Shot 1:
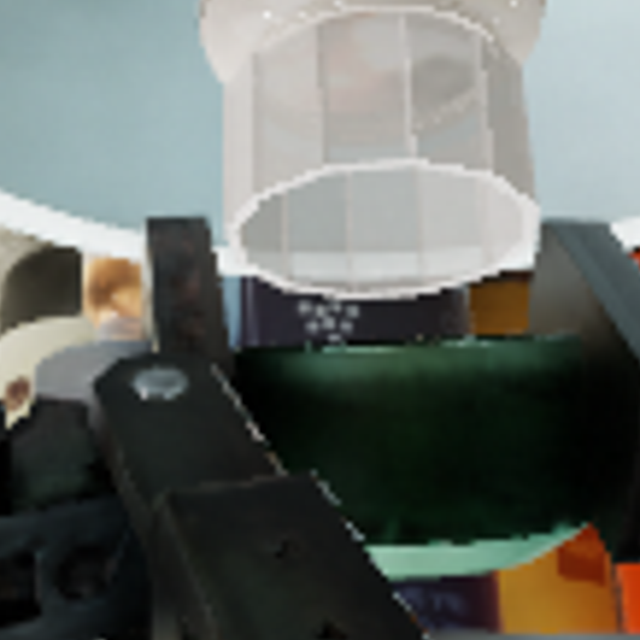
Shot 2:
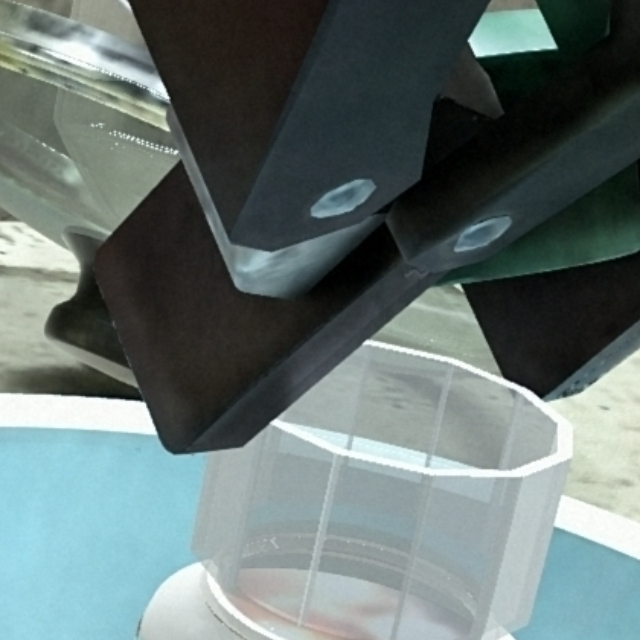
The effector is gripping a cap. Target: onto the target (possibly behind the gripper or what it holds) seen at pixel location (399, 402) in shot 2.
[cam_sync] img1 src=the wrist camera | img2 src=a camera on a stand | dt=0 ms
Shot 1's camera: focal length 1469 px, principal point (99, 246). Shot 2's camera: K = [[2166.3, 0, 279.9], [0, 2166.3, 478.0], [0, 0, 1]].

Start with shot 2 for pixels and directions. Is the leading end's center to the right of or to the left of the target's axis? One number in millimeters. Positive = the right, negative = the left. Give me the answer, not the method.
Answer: 0.3

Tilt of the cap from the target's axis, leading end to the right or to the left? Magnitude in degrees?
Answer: Right, 19°

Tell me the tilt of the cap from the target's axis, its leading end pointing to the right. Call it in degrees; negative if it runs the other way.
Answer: 19

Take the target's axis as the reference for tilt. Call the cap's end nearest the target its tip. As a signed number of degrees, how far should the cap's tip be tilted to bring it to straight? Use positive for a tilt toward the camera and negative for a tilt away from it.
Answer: -12°
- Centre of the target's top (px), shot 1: (380, 235)
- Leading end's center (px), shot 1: (385, 338)
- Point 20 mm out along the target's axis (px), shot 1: (390, 406)
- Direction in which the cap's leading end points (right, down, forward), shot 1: [-0.06, -1.00, 0.07]
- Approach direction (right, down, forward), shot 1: [0.03, -0.90, 0.44]
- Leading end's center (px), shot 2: (429, 280)
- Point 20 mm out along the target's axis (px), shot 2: (444, 202)
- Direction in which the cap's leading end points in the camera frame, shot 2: [0.13, 0.98, 0.15]
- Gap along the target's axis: 12.5 mm
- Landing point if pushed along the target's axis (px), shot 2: (402, 403)
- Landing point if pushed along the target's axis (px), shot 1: (378, 234)
